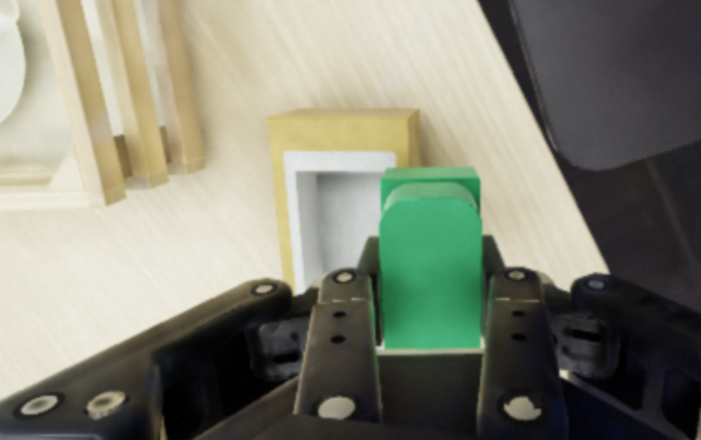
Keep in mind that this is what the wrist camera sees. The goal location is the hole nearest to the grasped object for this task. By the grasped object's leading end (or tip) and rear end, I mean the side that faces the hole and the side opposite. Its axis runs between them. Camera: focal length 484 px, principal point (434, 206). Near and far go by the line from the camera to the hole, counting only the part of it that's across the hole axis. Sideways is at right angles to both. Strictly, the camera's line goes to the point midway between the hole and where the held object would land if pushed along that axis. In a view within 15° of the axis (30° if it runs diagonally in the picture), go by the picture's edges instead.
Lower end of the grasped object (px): (431, 253)
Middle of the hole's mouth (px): (344, 256)
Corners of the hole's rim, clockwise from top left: (294, 170), (385, 171), (391, 334), (308, 331)
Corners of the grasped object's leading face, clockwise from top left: (384, 167), (475, 166), (473, 331), (391, 332)
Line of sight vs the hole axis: 26°
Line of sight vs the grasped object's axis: 20°
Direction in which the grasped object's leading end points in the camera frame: [-0.01, -0.25, 0.97]
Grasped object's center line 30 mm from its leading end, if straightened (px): (423, 290)
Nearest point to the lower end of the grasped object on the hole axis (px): (341, 260)
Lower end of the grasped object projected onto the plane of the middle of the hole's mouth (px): (432, 248)
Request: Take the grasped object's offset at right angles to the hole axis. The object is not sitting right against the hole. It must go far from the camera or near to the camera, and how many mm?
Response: Far from the camera, by 16.6 mm.
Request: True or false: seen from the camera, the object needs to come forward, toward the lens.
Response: False
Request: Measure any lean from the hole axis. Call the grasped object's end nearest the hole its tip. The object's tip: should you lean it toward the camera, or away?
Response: toward
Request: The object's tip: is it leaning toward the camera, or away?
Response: away
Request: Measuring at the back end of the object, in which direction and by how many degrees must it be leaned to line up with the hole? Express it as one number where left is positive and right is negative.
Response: +4°
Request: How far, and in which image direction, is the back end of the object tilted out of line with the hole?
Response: 4° to the right
